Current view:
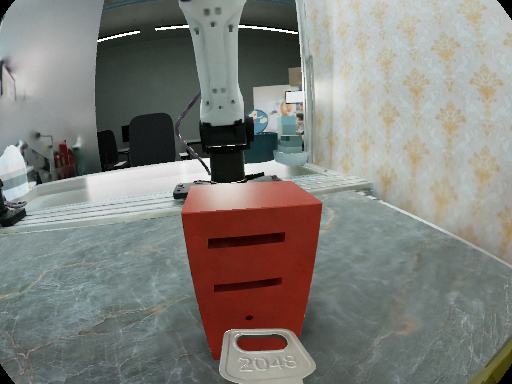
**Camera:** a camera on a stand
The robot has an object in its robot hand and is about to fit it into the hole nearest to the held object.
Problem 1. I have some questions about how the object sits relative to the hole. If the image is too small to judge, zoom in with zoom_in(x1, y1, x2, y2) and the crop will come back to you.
zoom_in(170, 214, 340, 384)
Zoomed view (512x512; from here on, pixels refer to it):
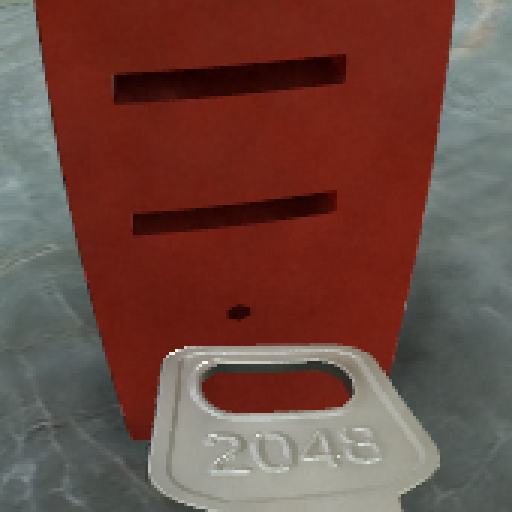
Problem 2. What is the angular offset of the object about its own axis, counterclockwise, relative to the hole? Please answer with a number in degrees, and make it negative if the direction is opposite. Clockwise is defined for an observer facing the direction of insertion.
-12
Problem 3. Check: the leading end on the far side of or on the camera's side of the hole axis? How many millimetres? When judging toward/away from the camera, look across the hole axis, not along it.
3.3 mm to the camera's side
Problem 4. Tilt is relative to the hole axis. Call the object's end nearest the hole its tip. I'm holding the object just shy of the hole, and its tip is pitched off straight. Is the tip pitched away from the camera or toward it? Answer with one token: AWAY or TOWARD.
AWAY
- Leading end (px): (267,350)
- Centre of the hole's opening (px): (235,215)
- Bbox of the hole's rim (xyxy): [128, 189, 337, 235]
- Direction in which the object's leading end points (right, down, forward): [-0.17, -0.21, 0.96]
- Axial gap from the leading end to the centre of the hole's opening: 25.1 mm
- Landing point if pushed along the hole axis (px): (228,198)
